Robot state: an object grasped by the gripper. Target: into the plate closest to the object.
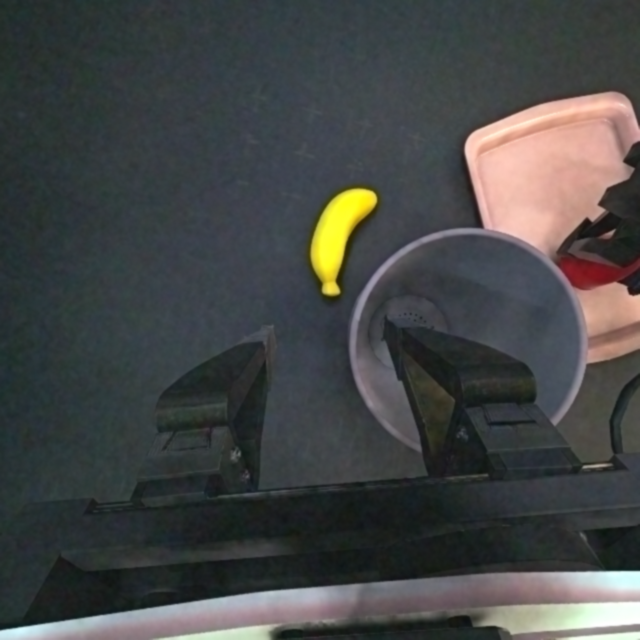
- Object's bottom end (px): (581, 265)
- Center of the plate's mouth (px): (579, 230)
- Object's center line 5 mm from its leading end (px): (587, 263)
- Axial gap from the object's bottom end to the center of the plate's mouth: 6 mm
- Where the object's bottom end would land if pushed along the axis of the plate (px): (575, 266)

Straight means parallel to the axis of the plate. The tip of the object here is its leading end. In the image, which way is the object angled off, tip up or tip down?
Tip down

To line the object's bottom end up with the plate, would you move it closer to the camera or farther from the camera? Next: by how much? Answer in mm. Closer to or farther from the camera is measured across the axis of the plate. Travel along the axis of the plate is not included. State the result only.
Farther, 11 mm

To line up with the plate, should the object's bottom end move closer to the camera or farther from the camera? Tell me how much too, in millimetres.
Farther, 11 mm

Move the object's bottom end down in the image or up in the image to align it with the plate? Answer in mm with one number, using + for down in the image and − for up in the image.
-29

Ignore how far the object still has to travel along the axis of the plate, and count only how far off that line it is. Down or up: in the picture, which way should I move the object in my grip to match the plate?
up

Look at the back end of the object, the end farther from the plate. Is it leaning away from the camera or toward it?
Away
